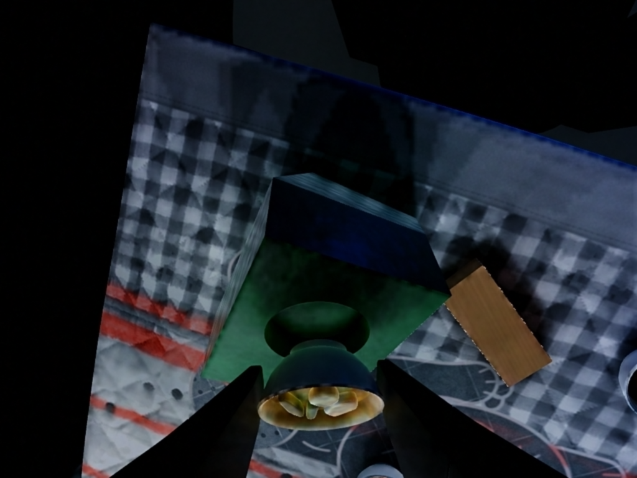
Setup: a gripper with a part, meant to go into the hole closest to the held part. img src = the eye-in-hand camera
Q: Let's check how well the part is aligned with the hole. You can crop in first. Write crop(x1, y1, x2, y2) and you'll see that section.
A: crop(210, 268, 420, 478)
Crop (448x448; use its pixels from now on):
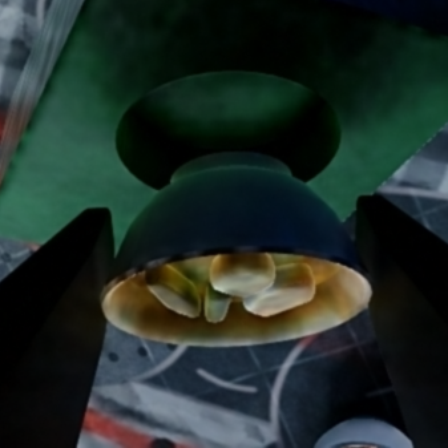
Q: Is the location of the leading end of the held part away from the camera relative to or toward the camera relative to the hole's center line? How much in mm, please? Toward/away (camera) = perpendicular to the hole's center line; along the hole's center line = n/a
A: 0 mm
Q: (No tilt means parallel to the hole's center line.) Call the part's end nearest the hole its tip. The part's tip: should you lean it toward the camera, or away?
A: away
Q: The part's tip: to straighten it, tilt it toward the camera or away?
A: Away, by 5°.
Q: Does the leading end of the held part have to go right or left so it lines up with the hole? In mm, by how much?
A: 0 mm
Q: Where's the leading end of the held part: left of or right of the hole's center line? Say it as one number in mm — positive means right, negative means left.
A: 0
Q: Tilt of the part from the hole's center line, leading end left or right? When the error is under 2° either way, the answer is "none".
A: none
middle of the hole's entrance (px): (228, 143)
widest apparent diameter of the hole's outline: 226 px
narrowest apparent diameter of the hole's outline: 131 px
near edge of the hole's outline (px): (226, 70)
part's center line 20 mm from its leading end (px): (237, 303)
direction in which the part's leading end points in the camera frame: [-0.05, -0.71, 0.70]
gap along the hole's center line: 7 mm
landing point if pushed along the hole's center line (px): (230, 145)
